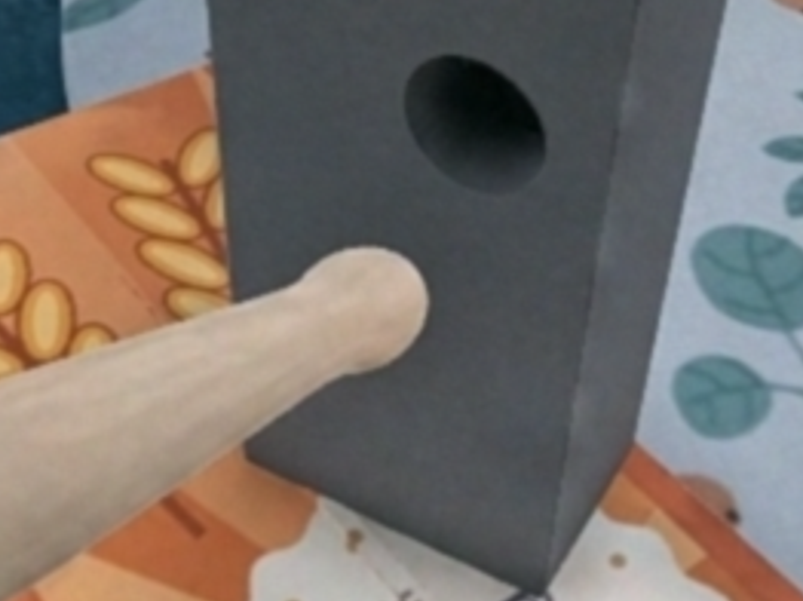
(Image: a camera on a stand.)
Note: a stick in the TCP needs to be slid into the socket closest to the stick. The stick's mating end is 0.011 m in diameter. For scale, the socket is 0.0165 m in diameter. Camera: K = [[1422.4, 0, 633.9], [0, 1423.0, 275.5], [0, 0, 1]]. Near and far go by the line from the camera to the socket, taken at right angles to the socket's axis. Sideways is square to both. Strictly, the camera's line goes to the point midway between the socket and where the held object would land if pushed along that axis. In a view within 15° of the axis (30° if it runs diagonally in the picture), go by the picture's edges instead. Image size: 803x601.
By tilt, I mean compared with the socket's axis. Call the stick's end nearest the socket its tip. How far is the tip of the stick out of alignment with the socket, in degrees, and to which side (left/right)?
16 degrees, right
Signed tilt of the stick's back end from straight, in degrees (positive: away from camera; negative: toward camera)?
-9°
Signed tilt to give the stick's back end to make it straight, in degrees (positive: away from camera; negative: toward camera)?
+9°
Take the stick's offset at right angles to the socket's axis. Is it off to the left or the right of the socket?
right
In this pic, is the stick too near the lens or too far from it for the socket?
Too far
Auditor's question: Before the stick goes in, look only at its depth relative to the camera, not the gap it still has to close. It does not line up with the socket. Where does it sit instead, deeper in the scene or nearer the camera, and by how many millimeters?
Deeper in the scene, 3.2 mm
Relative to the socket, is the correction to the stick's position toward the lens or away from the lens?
Toward the lens
